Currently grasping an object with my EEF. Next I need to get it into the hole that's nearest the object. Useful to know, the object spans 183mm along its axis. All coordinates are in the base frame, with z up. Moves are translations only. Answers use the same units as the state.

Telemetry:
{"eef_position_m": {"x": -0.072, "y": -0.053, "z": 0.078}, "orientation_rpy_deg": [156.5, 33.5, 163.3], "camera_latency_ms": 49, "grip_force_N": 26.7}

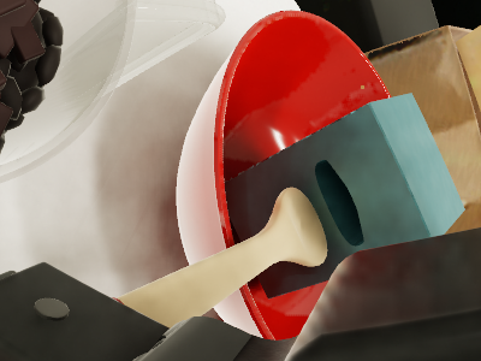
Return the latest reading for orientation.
[156.5, 33.5, 163.3]
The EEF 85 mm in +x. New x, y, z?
{"x": 0.013, "y": -0.053, "z": 0.078}
